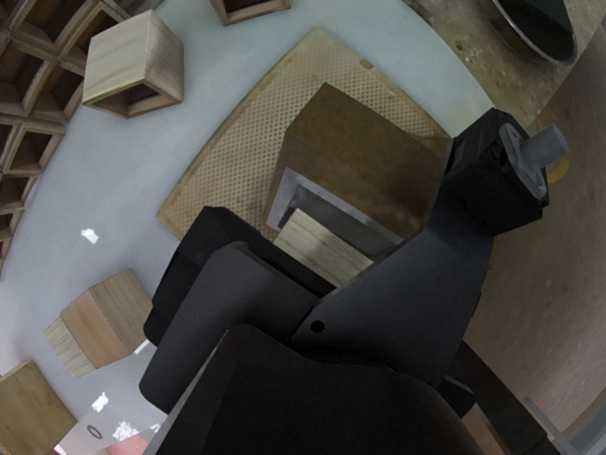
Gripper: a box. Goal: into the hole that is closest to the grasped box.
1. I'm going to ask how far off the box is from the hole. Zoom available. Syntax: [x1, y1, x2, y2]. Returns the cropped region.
[240, 60, 480, 300]
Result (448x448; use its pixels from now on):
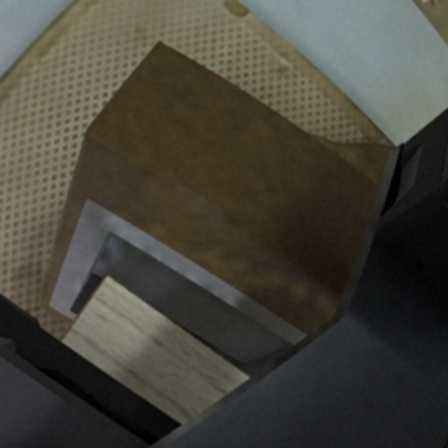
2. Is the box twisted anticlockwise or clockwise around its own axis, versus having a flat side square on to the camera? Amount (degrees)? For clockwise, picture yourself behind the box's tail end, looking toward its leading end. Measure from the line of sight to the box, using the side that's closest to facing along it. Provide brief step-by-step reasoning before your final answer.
Across its leading end, its midline runs from (86, 306) to (260, 428)
Square to the camera, that would run from (84, 313) to (269, 426)
So it's rolled about 12° clockwise
Answer: clockwise, 12°
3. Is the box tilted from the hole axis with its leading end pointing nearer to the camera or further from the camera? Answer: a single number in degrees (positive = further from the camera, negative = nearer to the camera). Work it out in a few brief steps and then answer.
Leading end at (176, 370)
10 mm back along its center line: (163, 392)
If it were straight, that would be at (165, 393)
The difference has a component of 0.2 px further from the camera
At about 0.68 px/mm, that's 0.2 / 0.68 = 0.3 mm
Its tail end leans asin(0.3 / 10) = 2° that way, so its leading end points nearer to the camera
Answer: -2
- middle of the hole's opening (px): (182, 337)
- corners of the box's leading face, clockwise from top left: (107, 273), (319, 426), (218, 429), (72, 328)
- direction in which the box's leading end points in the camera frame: [0.54, -0.79, 0.30]
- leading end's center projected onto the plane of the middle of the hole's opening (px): (189, 345)
